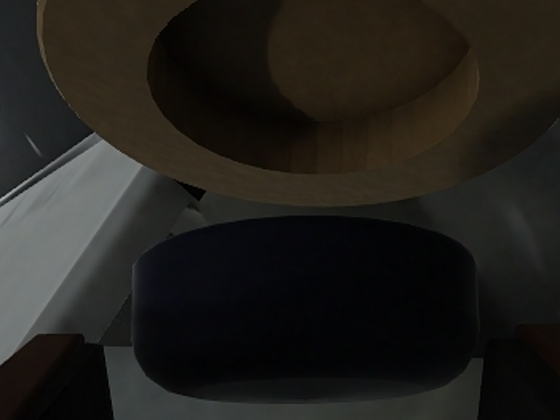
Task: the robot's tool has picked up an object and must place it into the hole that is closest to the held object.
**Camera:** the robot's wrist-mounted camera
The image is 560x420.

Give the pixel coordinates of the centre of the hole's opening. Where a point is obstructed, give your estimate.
(311, 97)

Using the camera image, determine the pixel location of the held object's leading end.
(303, 272)

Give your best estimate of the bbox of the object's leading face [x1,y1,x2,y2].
[132, 210, 474, 310]

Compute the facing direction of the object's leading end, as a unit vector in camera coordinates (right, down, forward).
[-0.02, -0.99, 0.12]

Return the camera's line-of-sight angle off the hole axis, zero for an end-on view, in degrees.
57 degrees

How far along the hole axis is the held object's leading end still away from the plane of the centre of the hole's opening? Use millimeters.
21 mm

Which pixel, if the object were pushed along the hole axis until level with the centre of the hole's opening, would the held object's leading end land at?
(310, 87)

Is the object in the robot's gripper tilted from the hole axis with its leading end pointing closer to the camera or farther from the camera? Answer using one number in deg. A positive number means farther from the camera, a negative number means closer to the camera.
-3

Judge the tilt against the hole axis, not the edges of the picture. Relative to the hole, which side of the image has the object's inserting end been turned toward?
Left

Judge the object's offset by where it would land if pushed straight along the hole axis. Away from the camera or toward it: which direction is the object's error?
Toward the camera.
